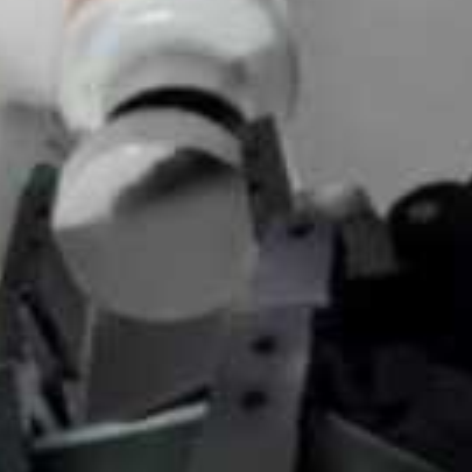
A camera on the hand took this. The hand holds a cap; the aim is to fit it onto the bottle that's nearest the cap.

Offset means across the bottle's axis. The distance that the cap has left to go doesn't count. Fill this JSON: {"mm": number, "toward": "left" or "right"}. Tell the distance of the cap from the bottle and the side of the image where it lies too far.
{"mm": 3.0, "toward": "left"}

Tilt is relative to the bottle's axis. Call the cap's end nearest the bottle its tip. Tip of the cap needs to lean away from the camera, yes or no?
No

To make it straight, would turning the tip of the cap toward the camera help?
Yes
